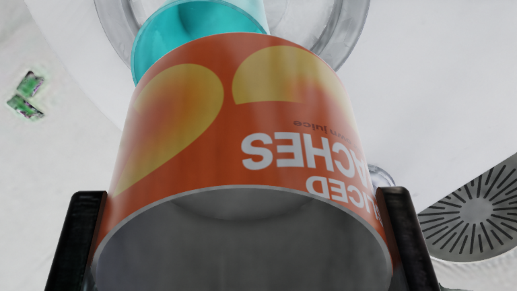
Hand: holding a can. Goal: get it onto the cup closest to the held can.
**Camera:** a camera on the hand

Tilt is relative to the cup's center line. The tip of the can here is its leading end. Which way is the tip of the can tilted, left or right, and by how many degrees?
Left, 5 degrees

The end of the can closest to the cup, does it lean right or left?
It leans left.

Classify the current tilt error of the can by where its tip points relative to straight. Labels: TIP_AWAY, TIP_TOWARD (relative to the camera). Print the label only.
TIP_TOWARD

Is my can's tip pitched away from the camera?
No.

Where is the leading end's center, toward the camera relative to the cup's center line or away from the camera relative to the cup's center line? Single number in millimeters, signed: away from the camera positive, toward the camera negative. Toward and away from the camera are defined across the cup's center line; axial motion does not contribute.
3.7

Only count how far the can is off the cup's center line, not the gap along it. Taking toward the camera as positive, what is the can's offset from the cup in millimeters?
-3.7 mm
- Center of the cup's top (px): (204, 71)
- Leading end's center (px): (241, 128)
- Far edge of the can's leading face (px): (224, 202)
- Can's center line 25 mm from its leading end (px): (241, 189)
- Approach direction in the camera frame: [0.02, -0.52, 0.85]
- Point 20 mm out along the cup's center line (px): (197, 98)
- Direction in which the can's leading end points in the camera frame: [-0.03, -0.66, 0.75]
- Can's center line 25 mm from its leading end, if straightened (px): (236, 176)
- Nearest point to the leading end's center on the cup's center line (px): (194, 108)
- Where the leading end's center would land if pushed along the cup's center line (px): (244, 89)
